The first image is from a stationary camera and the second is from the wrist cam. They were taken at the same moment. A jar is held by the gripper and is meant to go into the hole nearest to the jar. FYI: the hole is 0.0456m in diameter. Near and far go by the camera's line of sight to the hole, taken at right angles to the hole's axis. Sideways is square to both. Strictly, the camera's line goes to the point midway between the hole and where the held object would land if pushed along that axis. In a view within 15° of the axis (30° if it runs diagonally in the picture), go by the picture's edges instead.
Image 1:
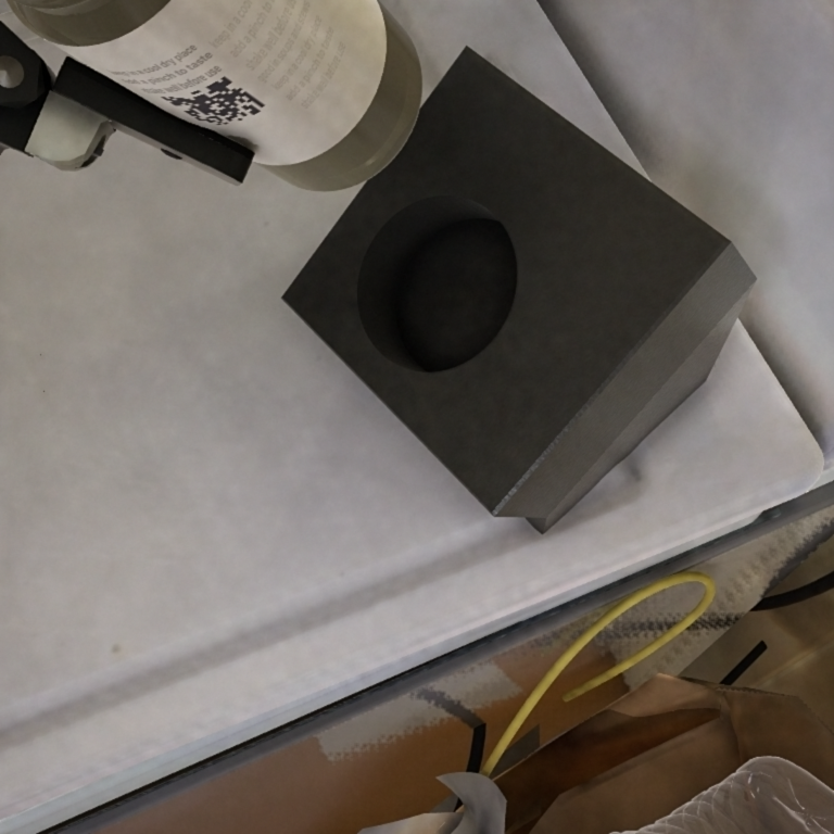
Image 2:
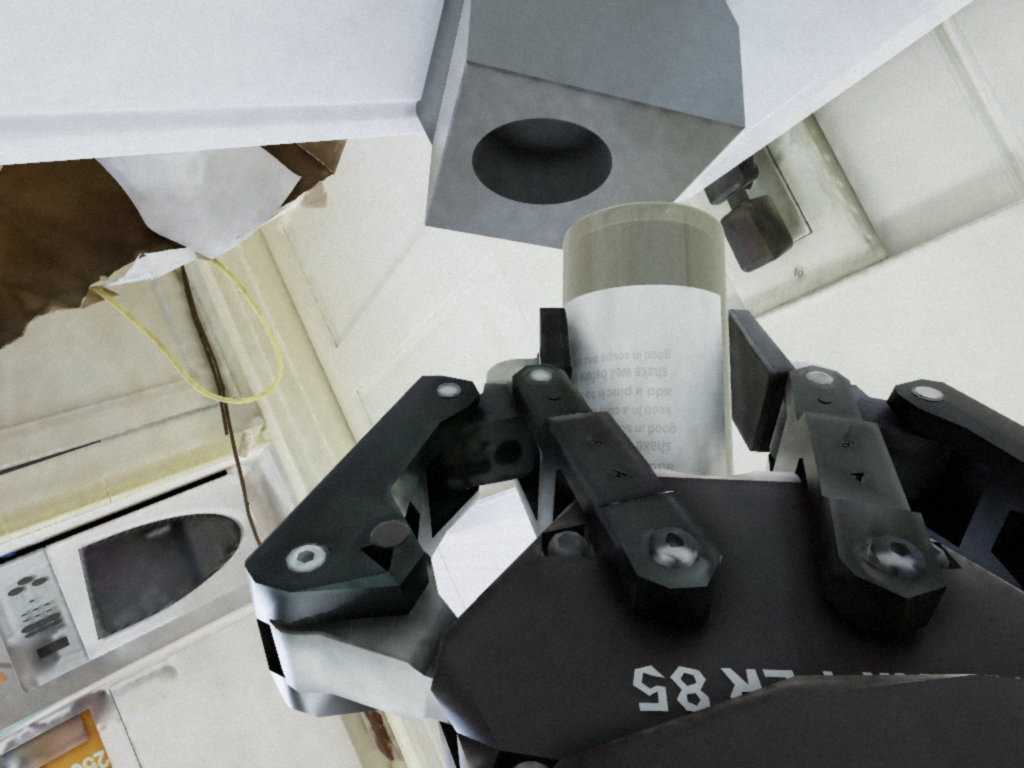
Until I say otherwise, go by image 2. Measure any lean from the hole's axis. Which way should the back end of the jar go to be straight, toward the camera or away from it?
Toward the camera, by 6°.

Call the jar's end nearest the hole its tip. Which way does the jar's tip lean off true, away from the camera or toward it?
Toward

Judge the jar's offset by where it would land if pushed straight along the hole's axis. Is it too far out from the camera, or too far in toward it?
Too far in toward the camera, 19.0 mm.

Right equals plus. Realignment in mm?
-30.0 mm

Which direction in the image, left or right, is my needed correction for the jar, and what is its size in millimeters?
Left, 30.0 mm

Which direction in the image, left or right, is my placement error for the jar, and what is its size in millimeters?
Right, 30.0 mm
